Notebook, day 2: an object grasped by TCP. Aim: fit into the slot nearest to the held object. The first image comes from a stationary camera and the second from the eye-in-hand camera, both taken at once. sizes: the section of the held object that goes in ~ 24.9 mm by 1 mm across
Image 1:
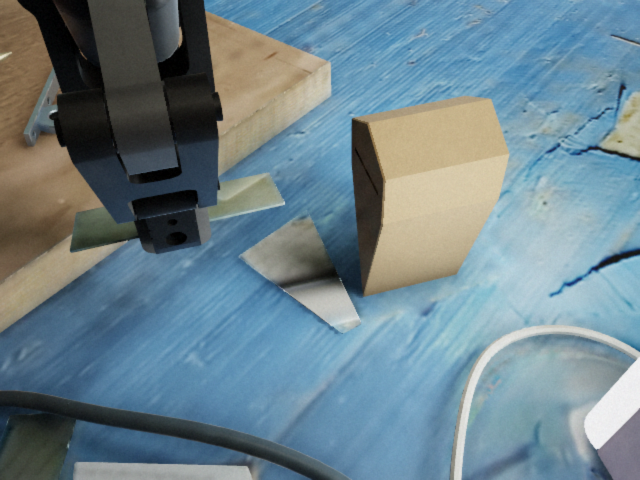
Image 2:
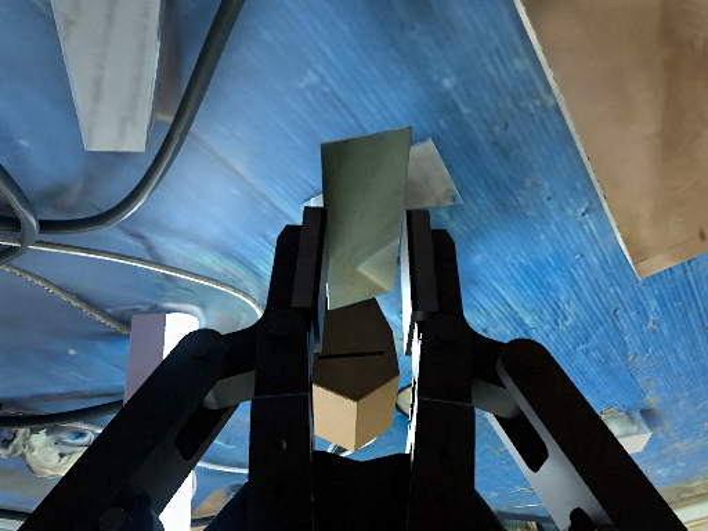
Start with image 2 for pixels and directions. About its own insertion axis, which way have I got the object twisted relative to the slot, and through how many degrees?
Counterclockwise, through 14 degrees.
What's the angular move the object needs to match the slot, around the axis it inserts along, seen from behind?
14 degrees clockwise
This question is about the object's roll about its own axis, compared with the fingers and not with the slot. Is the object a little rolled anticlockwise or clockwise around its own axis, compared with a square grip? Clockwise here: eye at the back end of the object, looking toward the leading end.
Anticlockwise
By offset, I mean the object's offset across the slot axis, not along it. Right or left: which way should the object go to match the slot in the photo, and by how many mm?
Left, 2.6 mm
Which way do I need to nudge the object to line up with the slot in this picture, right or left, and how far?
Left, 2.6 mm
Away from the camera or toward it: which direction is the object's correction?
Toward the camera.
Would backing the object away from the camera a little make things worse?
Yes
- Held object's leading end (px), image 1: (277, 187)
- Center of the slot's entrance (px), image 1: (366, 170)
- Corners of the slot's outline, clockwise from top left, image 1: (355, 146), (378, 192), (377, 195), (355, 150)
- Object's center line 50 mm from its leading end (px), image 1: (134, 218)
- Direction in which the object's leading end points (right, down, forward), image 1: [0.96, -0.22, 0.16]
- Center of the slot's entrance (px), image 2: (351, 355)
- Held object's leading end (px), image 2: (361, 300)
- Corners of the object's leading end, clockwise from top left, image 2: (328, 308), (391, 291), (392, 293), (329, 310)
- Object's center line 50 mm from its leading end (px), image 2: (365, 193)
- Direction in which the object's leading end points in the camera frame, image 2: [-0.01, 0.66, 0.75]
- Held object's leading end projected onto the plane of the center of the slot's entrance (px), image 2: (358, 350)
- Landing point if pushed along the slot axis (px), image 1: (363, 169)
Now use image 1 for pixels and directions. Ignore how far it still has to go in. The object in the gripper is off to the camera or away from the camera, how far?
Away from the camera, 3.6 mm.
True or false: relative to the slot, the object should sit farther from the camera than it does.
False
